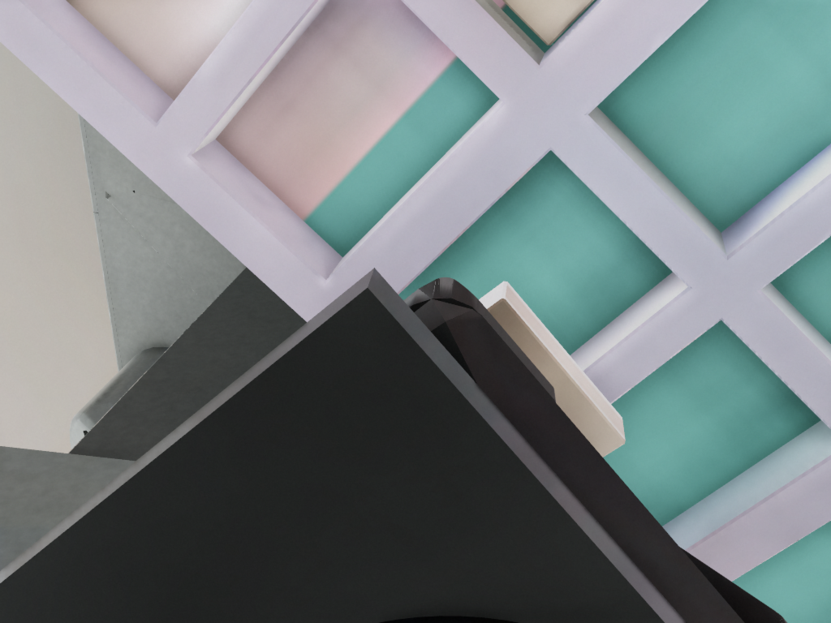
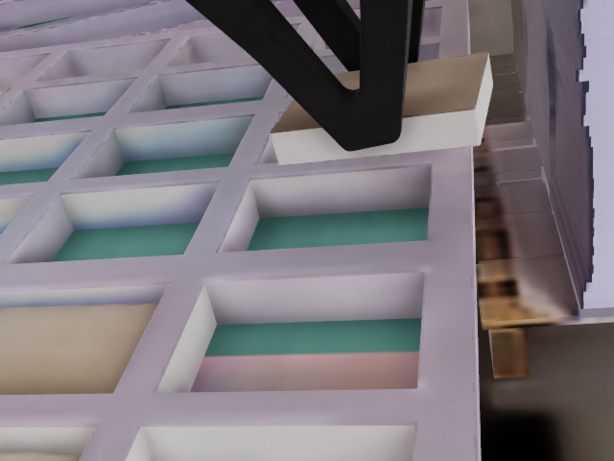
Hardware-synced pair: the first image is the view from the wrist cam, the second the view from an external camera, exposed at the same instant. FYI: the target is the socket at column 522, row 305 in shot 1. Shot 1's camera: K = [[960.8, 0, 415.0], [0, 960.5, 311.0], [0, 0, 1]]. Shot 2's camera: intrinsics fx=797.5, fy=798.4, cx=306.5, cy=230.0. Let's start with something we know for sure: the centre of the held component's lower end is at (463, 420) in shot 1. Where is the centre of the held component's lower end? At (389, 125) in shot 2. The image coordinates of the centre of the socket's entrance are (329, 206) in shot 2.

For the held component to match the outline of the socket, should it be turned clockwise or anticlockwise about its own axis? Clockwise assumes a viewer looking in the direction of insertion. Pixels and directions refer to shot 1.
Anticlockwise
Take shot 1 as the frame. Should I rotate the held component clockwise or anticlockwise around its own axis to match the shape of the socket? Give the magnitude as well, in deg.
Anticlockwise, 6°
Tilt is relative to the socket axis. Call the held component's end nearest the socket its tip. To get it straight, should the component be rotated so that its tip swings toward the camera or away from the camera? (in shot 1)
Toward the camera
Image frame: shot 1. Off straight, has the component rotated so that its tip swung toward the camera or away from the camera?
Away from the camera
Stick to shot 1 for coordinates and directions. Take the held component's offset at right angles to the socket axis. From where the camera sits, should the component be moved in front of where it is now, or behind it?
in front
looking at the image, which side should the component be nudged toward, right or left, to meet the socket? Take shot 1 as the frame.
right
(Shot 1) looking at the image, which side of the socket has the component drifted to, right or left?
left
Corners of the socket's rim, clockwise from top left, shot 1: (368, 321), (550, 148), (690, 287), (497, 440)
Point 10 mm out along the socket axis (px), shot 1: (517, 325)
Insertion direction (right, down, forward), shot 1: [0.20, -0.41, 0.89]
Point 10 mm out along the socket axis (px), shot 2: (324, 175)
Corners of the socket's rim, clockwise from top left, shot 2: (249, 178), (432, 165), (427, 240), (216, 252)
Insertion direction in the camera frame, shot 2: [0.17, 0.84, 0.51]
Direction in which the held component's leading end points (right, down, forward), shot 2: [0.24, 0.84, 0.48]
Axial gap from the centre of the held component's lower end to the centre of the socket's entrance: 21 mm
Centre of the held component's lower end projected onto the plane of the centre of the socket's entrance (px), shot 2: (397, 193)
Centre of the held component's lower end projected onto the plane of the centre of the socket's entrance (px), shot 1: (477, 372)
